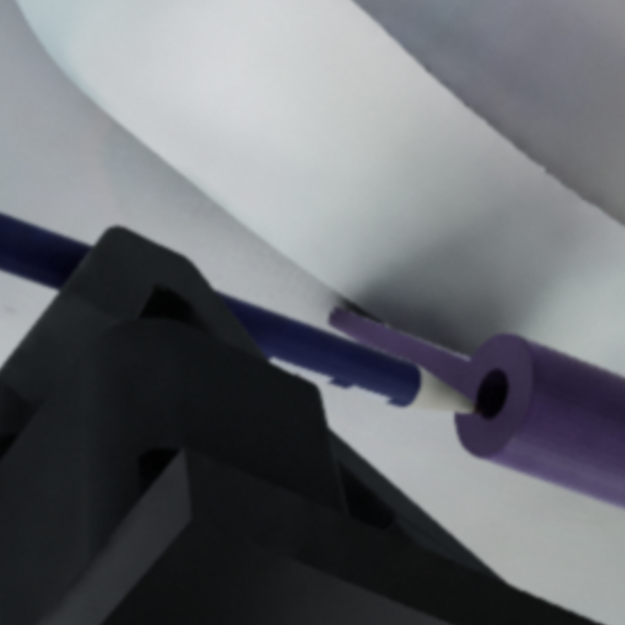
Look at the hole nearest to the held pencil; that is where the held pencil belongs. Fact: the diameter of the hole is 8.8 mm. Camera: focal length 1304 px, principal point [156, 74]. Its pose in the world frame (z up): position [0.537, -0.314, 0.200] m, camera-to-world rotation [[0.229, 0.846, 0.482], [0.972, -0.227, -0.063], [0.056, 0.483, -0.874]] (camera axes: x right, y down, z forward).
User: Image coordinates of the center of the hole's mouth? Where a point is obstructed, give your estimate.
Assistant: [492, 393]
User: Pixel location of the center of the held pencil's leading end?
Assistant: [483, 411]
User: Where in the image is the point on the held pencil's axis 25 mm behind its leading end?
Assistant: [371, 372]
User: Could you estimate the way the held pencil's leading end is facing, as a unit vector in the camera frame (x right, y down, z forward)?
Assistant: [0.83, 0.36, 0.42]
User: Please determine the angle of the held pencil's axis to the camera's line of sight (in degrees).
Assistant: 47.0
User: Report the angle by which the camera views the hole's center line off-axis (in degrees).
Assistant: 56.8
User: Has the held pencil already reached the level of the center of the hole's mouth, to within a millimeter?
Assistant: yes
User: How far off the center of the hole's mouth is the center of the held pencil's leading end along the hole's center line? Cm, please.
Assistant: 0.0 cm
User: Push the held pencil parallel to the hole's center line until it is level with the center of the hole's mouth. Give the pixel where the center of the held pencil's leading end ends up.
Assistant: [485, 412]
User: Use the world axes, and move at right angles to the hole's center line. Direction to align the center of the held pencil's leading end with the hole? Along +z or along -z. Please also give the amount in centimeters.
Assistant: 0.2 cm -z
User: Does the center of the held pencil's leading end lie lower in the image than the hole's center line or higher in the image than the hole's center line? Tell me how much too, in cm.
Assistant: 0.3 cm lower
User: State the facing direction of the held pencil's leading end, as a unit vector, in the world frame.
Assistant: [0.70, 0.70, -0.15]
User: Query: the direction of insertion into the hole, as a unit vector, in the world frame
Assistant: [0.64, 0.77, 0.00]
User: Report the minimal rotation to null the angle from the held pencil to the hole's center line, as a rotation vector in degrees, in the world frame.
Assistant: [6, -5, 5]
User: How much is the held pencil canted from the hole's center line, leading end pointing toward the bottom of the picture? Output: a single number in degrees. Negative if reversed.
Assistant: -0.4
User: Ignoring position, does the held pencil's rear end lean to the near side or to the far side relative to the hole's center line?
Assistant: near side
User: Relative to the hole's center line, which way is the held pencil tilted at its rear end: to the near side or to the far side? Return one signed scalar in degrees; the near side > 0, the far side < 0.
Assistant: 9.9
